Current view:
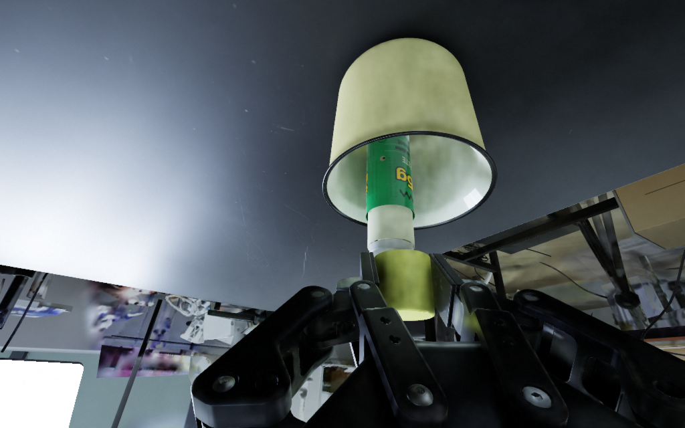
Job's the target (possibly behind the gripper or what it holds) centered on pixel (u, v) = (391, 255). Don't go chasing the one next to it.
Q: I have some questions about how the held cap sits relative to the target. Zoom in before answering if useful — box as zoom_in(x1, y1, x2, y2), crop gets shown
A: zoom_in(310, 190, 450, 330)
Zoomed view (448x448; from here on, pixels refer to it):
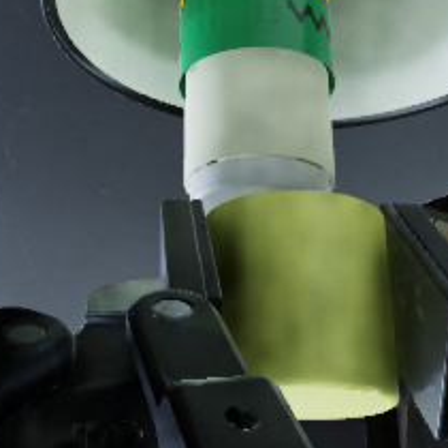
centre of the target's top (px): (259, 211)
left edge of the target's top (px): (190, 212)
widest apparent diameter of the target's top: 140 px
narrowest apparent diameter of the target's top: 52 px
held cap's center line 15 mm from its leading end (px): (296, 310)
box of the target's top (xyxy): [191, 184, 331, 236]
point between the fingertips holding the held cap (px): (286, 254)
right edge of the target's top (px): (331, 210)
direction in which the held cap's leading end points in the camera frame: [0.05, -0.88, 0.47]
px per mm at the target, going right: 5.7
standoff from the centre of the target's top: 4 mm
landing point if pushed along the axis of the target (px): (291, 199)
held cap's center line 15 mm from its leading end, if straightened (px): (296, 309)
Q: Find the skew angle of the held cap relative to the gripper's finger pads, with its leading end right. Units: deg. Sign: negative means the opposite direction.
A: +2
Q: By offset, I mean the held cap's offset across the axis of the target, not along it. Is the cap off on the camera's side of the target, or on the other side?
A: the camera's side
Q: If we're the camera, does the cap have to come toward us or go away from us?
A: away from us
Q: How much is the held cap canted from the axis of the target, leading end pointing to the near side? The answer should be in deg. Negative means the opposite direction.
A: +1
